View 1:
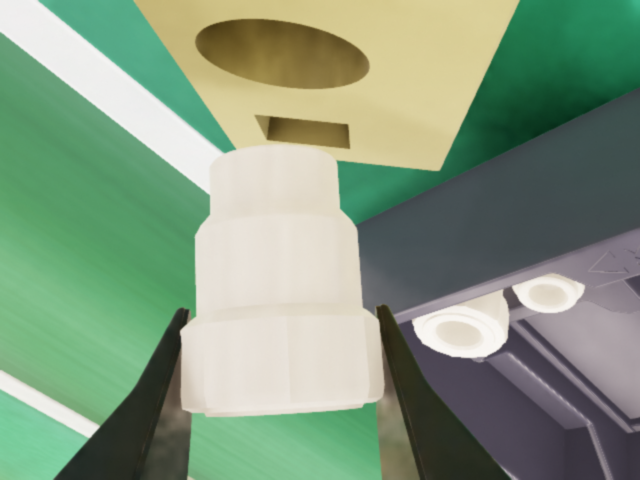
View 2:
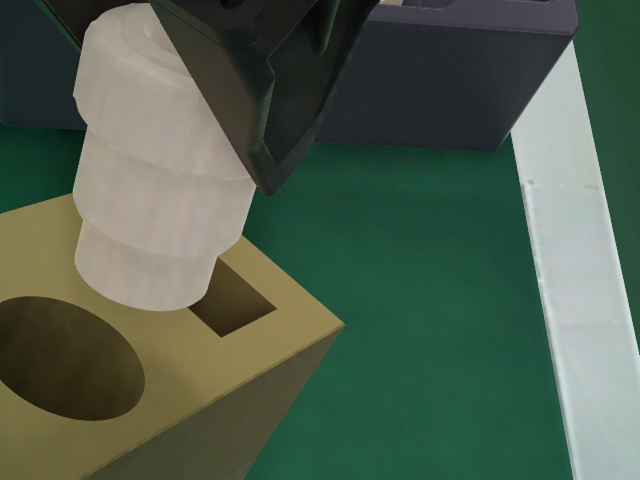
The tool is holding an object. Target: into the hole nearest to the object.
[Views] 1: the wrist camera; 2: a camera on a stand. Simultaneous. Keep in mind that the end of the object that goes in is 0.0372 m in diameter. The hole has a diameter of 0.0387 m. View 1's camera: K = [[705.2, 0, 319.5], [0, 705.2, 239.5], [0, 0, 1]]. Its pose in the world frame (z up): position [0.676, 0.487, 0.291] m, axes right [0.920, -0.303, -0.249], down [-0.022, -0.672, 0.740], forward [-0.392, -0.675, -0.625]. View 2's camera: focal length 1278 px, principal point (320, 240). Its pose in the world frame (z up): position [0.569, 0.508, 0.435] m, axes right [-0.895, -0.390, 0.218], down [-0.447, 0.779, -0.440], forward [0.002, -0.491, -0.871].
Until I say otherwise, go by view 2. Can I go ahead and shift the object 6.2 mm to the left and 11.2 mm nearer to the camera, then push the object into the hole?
No. Swing the object's tail end 12 deg to the right, pivoting on its leading end. Then make that move, and push it straight in.
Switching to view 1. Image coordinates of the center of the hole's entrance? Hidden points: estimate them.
(282, 58)
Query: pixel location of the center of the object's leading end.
(273, 165)
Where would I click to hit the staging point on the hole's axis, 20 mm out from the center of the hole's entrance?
(270, 145)
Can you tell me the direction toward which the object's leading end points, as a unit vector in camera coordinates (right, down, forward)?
[-0.06, -0.98, 0.21]
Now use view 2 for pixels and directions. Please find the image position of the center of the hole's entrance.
(64, 356)
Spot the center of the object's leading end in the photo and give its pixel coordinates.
(141, 272)
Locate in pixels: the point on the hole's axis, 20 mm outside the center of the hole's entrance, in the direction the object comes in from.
(99, 289)
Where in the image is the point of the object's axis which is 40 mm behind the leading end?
(184, 113)
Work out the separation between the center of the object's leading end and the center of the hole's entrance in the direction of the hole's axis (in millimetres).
21.5 mm
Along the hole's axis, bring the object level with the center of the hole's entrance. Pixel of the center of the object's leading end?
(103, 342)
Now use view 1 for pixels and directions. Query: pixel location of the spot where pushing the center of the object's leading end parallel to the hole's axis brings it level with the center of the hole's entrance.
(285, 78)
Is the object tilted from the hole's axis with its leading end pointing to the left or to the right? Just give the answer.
left
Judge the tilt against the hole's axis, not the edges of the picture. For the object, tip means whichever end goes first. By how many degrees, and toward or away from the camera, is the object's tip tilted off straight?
6 degrees, away from the camera.
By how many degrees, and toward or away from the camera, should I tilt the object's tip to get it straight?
6 degrees, toward the camera.
